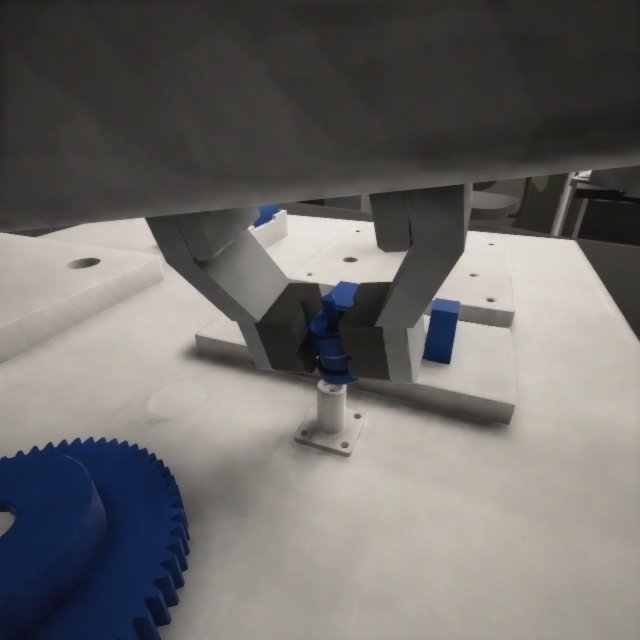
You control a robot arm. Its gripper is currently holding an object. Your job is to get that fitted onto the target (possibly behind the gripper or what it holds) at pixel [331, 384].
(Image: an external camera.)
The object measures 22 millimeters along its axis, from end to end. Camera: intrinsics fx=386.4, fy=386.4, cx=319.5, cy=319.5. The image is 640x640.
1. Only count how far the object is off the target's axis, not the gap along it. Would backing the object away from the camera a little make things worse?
No
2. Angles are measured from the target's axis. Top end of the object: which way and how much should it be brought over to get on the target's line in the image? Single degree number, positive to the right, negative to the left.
11.6°
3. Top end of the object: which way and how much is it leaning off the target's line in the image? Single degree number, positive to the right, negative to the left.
-11.6°
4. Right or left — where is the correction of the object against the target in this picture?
Left
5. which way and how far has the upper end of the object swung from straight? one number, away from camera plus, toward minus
-5.3°
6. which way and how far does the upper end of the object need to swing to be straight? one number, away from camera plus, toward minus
+5.3°
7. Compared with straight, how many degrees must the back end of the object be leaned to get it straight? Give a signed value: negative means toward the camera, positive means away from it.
+5.3°
